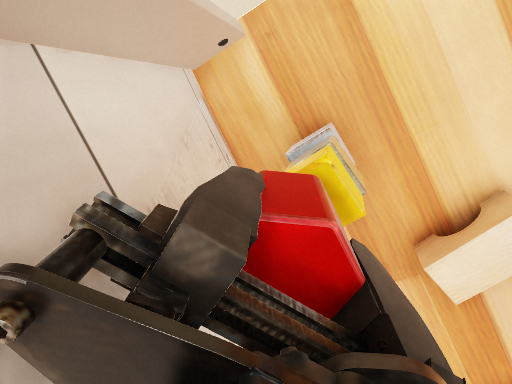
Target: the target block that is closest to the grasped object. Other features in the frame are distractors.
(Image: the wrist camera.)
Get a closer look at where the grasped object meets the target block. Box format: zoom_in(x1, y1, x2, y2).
zoom_in(150, 80, 420, 350)
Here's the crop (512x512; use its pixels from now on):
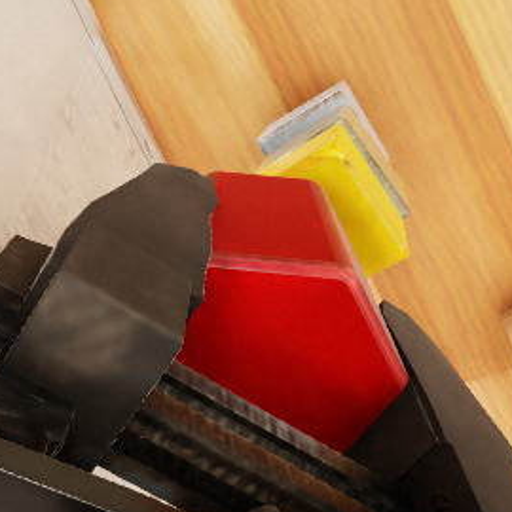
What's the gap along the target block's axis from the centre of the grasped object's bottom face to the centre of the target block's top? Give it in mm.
8.5 mm
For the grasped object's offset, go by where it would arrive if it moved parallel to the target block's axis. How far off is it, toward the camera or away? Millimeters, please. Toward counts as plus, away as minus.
-6.7 mm
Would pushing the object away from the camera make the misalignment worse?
Yes
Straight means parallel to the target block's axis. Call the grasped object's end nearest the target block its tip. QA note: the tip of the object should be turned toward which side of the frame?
Right
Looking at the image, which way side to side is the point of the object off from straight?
Left
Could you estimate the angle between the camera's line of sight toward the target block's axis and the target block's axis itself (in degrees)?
19 deg
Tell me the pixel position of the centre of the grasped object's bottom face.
(254, 262)
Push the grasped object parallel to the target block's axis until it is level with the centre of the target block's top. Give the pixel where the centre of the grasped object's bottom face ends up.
(260, 248)
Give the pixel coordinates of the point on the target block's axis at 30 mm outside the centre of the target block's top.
(297, 292)
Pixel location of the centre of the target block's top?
(311, 235)
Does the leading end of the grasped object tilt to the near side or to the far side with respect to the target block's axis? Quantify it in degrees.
0 deg
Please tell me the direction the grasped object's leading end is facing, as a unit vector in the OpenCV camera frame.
[0.06, -0.34, 0.94]
